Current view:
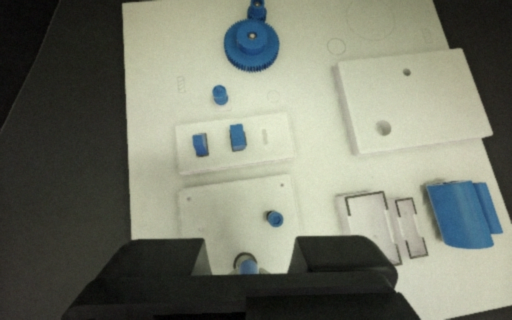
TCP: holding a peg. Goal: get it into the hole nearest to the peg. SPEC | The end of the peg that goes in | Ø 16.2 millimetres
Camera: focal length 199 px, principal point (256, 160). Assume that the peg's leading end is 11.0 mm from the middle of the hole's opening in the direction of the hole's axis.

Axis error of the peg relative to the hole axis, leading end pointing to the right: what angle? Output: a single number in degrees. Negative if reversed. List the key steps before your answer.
Leading end at (248, 269)
10 mm back along its center line: (248, 273)
If it were straight, that would be at (248, 273)
The difference has a component of 0.2 px to the left
At about 1.25 px/mm, that's 0.2 / 1.25 = 0.2 mm
Its back end leans asin(0.2 / 10) = 1° that way, so its leading end points to the right
Final answer: 1
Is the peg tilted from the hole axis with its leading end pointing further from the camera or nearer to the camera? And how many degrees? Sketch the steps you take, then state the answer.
Leading end at (248, 269)
10 mm back along its center line: (248, 273)
If it were straight, that would be at (248, 273)
The difference has a component of 0.0 px nearer to the camera
At about 1.35 px/mm, that's 0.0 / 1.35 = 0.0 mm
Its back end leans asin(0.0 / 10) = 0° that way
Final answer: 0°
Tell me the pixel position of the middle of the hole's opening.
(245, 265)
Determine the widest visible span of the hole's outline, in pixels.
20
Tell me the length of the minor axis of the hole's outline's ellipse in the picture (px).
19
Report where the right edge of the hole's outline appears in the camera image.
(254, 264)
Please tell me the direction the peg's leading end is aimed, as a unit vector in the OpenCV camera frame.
[-0.04, 0.18, 0.98]
